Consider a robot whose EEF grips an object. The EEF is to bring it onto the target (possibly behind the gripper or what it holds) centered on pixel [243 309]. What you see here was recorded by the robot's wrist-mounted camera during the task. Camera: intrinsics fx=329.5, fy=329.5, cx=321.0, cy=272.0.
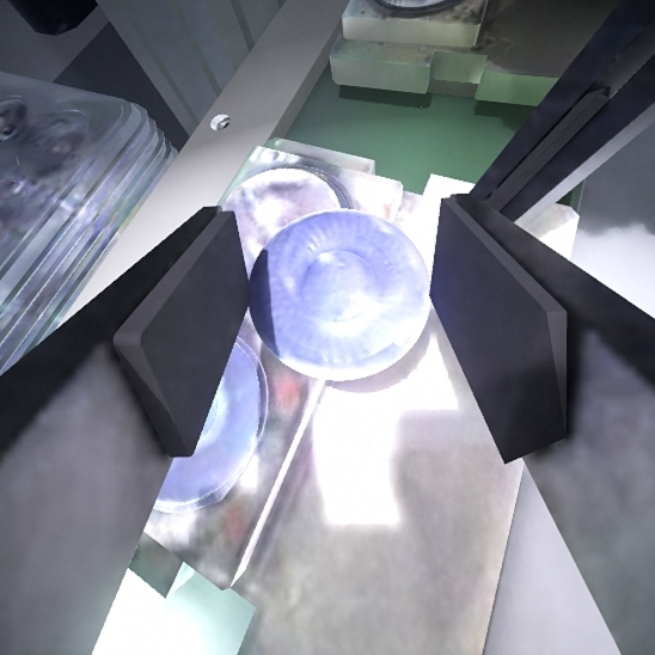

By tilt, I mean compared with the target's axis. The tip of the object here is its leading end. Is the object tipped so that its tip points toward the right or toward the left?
Its tip points toward the left.
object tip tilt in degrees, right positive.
-5
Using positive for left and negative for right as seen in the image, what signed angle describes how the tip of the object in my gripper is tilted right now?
5°
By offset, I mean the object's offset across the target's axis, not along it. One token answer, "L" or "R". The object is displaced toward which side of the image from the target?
R
